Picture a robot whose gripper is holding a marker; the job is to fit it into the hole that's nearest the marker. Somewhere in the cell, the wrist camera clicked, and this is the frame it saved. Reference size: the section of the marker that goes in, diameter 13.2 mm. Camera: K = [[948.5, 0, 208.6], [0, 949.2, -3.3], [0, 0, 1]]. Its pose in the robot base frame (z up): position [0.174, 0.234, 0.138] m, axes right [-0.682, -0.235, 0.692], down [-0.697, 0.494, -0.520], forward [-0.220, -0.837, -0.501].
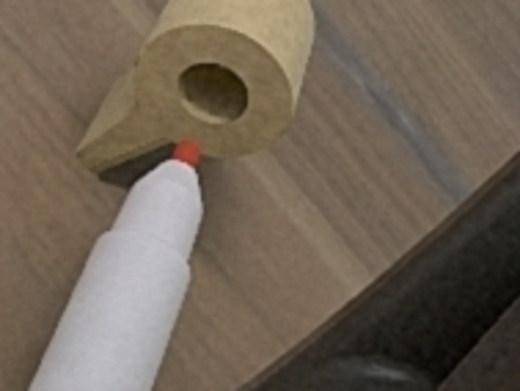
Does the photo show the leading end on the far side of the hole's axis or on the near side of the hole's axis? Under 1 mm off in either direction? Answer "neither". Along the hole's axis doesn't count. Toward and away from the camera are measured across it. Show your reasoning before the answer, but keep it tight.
Leading end at (192,140), hole at (212,93)
Gap along the axis ≈ 12.1 mm
Pushed straight in, it lands at (207,101)
Its miss has a component of 8.9 px to the far side
Scale that way ≈ 4.05 px/mm
Offset = 8.9 / 4.05 = 2.2 mm
Answer: far side
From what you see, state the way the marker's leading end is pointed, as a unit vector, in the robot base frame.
[0.07, -0.99, 0.15]
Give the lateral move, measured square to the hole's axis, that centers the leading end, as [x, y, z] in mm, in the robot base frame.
[0.8, 0.0, 2.0]
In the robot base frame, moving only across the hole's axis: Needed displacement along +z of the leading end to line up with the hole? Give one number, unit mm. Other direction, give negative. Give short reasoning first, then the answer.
Move right ≈ 0.2 mm, along [-0.88, 0.00, 0.47]
Move to the far side ≈ -2.2 mm, along [-0.47, 0.00, -0.88]
z: 0.2 × 0.47 + -2.2 × -0.88 = 2.0 mm
Answer: 2.0
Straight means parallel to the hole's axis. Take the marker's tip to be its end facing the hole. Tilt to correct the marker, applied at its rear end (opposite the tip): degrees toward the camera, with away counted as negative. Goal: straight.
10°
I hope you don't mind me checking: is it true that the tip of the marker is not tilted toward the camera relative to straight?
No
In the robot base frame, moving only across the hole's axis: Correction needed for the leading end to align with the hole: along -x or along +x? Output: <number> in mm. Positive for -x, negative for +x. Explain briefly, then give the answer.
Move right ≈ 0.2 mm, along [-0.88, 0.00, 0.47]
Move to the far side ≈ -2.2 mm, along [-0.47, 0.00, -0.88]
x: 0.2 × -0.88 + -2.2 × -0.47 = 0.9 mm
Answer: -0.9
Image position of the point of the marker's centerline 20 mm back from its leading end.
(157,226)
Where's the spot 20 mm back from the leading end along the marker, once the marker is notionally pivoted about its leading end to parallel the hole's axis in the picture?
(162,214)
